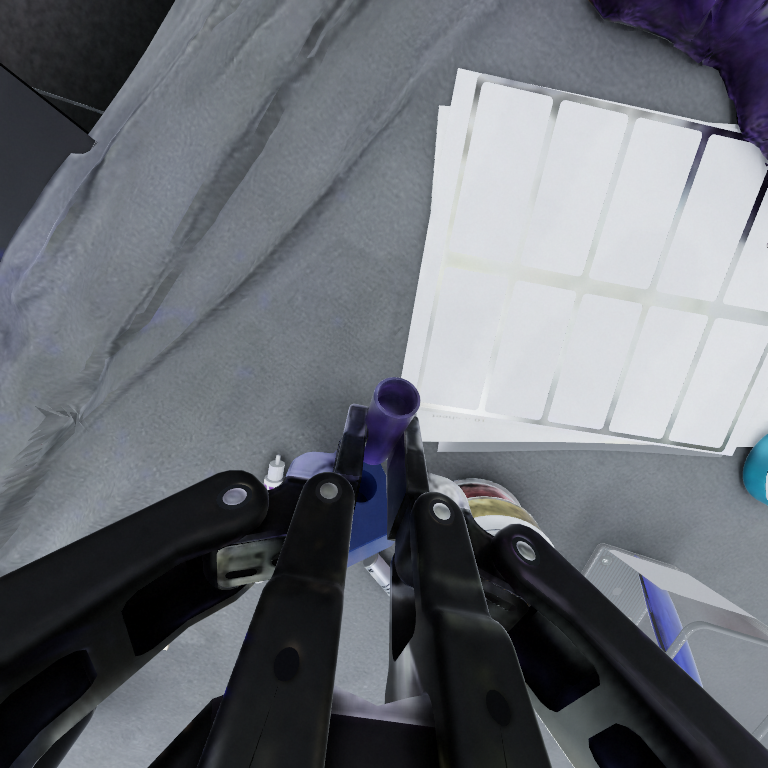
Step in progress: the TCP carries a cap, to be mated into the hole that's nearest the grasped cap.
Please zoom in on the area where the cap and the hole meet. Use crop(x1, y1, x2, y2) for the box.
crop(250, 300, 480, 530)
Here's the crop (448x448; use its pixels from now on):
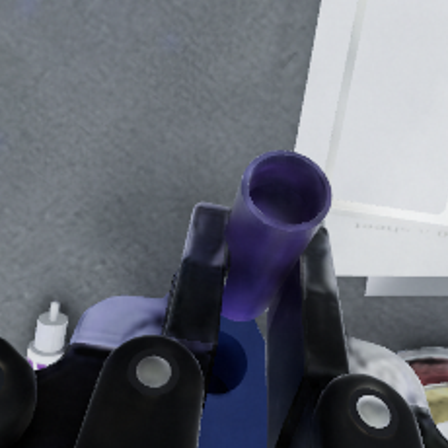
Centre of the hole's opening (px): x=215, y=361
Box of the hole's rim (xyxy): [182, 330, 247, 394]
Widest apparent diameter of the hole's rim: 65 px
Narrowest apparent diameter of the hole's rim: 63 px
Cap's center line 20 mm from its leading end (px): x=256, y=253
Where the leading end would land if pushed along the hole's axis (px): x=217, y=354
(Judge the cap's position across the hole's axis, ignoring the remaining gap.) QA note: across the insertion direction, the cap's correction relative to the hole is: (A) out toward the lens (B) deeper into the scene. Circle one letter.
A
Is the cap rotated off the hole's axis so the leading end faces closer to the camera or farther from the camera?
Farther
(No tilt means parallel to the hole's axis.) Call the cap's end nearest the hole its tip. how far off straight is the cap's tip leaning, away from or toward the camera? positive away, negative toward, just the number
+11°
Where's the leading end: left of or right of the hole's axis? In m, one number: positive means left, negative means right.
-0.0001
